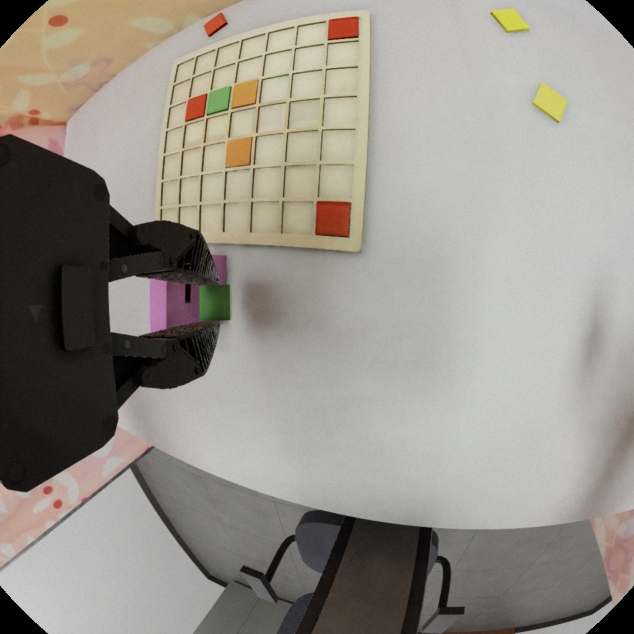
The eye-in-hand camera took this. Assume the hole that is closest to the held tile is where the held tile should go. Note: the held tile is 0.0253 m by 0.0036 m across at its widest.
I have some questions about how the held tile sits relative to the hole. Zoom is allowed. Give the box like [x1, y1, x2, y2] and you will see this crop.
[150, 260, 270, 380]
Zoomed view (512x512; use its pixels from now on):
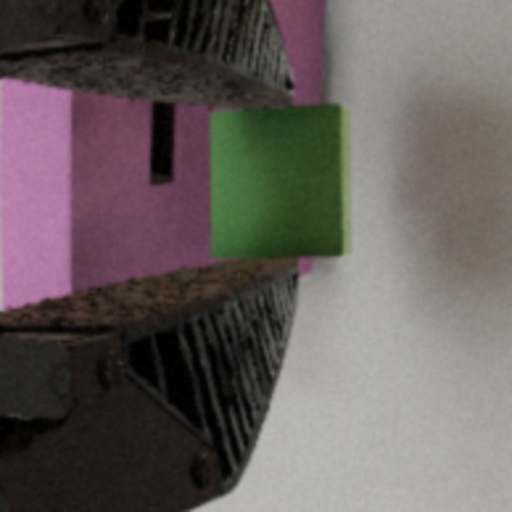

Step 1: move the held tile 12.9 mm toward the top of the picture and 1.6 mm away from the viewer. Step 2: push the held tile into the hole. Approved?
Not yet. Tilt the held tile's rear end 9.9 deg toward the bottom of the picture and 10.6 deg toward the viewer, pivoting on its leading end. Twist it 8.2 deg anticlockwise, as seen from its rear end. Then make that move, and guide it straight in.

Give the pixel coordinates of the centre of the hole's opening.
(163, 103)

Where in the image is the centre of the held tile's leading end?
(216, 185)

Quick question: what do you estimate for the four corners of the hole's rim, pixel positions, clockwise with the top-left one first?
(156, 27), (178, 27), (172, 176), (150, 179)

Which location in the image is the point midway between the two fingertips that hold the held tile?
(272, 182)

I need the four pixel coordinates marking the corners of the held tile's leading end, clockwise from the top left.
(210, 111), (220, 113), (222, 257), (212, 258)

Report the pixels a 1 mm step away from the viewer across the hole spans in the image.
3.7

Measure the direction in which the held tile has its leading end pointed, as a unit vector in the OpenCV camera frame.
[-0.99, 0.02, 0.12]

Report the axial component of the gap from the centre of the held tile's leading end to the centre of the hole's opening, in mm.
17.3
